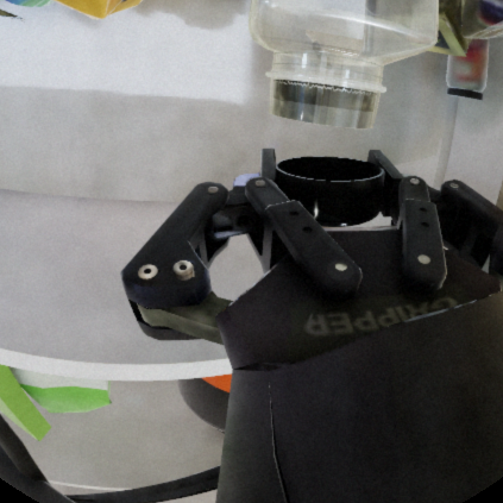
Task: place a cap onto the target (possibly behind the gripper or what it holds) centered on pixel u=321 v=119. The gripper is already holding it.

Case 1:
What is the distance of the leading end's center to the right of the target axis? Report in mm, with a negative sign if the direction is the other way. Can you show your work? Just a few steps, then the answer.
Leading end at (329, 166), target at (321, 119)
Gap along the axis ≈ 22.8 mm
Pushed straight on, it lands at (337, 120)
Its miss has a component of 15.9 px to the right
Scale that way ≈ 2.12 px/mm
Offset = 15.9 / 2.12 = 7.5 mm
Answer: 7.5

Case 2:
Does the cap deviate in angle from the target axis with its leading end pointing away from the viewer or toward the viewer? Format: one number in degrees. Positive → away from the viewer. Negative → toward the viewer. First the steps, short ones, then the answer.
Leading end at (329, 166)
20 mm back along its center line: (326, 205)
If it were straight, that would be at (322, 204)
The difference has a component of 0.3 px toward the viewer
At about 0.7 px/mm, that's 0.3 / 0.7 = 0.4 mm
Its back end leans asin(0.4 / 20) = 1° that way, so its leading end points away from the viewer
Answer: 1
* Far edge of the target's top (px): (322, 115)
